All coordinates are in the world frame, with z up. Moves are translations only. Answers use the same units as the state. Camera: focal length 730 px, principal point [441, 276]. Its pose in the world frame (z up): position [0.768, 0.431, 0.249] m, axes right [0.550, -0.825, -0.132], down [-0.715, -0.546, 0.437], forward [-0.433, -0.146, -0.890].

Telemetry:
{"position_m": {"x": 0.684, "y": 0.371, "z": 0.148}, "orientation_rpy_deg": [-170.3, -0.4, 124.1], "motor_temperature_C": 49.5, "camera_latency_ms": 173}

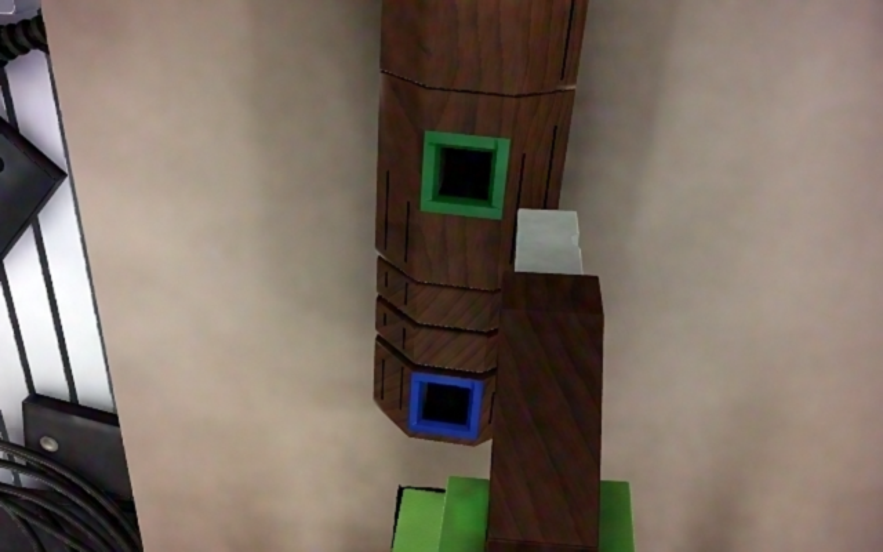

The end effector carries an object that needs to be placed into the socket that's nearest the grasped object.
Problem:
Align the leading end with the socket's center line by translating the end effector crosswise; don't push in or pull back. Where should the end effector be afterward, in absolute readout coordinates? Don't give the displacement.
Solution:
{"x": 0.674, "y": 0.389, "z": 0.148}

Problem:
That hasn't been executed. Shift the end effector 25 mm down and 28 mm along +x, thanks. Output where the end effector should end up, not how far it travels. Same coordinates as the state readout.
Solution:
{"x": 0.712, "y": 0.371, "z": 0.123}
